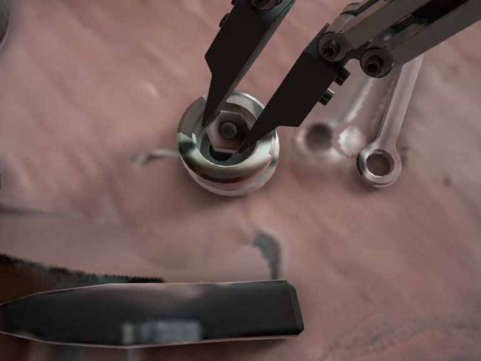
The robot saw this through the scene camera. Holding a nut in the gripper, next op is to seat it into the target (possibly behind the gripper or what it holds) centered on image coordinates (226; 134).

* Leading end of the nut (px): [227, 134]
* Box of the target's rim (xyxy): [193, 103, 259, 166]
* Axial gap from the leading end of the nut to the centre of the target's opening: 4.4 mm
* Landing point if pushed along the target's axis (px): [227, 138]

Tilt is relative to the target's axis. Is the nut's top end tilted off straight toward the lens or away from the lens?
Toward the lens, 10 degrees.

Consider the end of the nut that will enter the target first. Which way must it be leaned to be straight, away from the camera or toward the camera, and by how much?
Toward the camera, 10°

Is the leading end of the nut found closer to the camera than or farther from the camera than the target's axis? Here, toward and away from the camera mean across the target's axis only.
Closer

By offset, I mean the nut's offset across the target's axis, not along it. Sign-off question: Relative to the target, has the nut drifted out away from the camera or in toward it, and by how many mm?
In toward the camera, 1.6 mm
